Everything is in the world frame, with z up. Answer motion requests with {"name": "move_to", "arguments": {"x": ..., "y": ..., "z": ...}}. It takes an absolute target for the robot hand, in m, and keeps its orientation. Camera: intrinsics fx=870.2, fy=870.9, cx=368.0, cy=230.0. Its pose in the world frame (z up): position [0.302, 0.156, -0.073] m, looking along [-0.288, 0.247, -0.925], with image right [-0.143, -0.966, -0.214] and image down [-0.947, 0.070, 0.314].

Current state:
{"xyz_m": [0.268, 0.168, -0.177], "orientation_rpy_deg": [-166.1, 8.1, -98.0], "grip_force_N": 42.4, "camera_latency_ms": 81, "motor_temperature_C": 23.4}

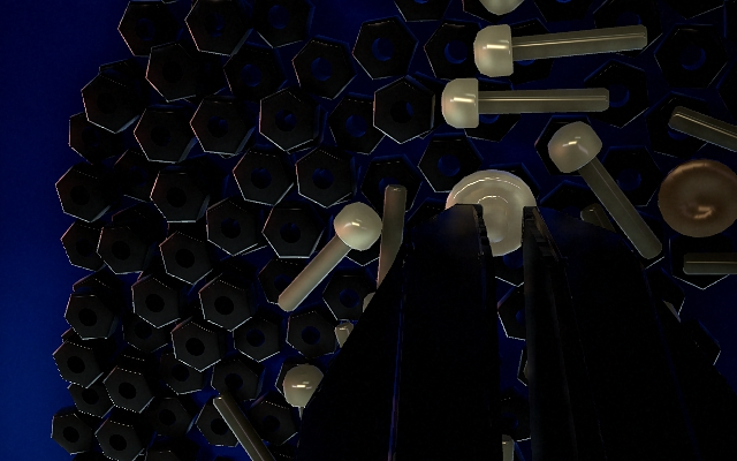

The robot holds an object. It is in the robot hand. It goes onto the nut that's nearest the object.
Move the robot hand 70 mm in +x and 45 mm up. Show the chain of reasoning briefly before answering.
Now at [0.268, 0.168, -0.177]
Move by [0.070, 0.000, 0.045]
x: 0.268 + 0.070 = 0.338
y: 0.168 + 0.000 = 0.168
z: -0.177 + 0.045 = -0.132
So: {"name": "move_to", "arguments": {"x": 0.338, "y": 0.168, "z": -0.132}}
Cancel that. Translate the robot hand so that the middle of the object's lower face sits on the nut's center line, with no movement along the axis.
{"name": "move_to", "arguments": {"x": 0.268, "y": 0.166, "z": -0.177}}
